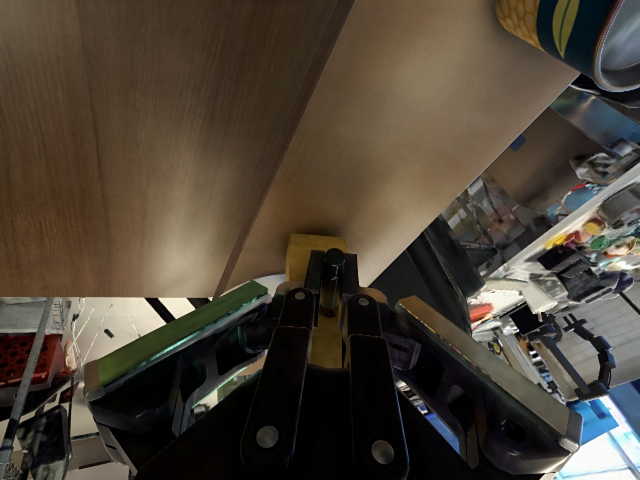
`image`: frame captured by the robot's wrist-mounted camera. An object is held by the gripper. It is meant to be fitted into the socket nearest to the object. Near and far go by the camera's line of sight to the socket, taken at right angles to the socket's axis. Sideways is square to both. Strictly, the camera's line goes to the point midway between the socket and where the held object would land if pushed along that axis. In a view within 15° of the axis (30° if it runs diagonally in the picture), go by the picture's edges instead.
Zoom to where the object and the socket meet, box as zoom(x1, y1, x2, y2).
zoom(270, 240, 370, 340)
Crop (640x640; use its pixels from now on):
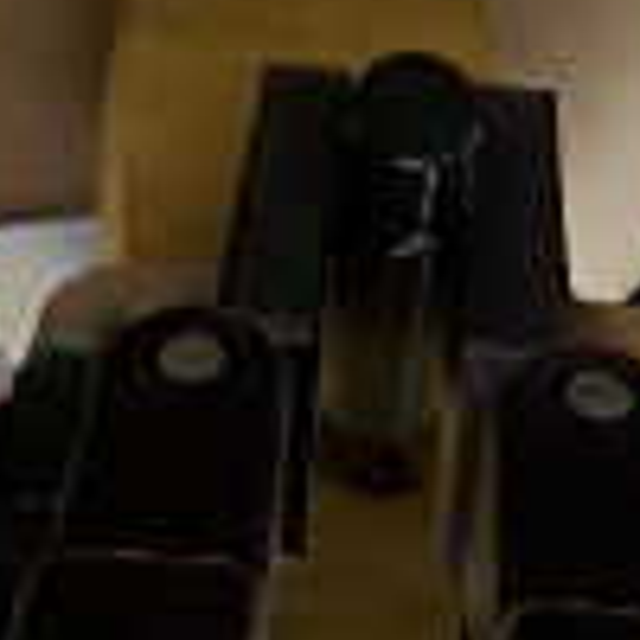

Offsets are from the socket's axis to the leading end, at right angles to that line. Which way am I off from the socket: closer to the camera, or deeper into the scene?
Deeper into the scene.

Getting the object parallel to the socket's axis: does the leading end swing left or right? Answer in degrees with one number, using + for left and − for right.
+5.6

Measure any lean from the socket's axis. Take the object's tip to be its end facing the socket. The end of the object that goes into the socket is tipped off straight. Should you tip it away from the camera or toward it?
toward

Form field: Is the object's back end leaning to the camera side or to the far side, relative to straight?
The back end leans 11.3° to the camera side.
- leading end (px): [381, 383]
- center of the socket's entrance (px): [374, 423]
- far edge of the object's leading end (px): [402, 327]
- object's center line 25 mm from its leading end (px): [394, 273]
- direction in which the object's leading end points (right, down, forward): [-0.02, 0.53, 0.85]
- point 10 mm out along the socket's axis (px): [397, 370]
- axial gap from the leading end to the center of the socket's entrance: 0.0026 m
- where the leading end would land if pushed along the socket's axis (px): [375, 396]
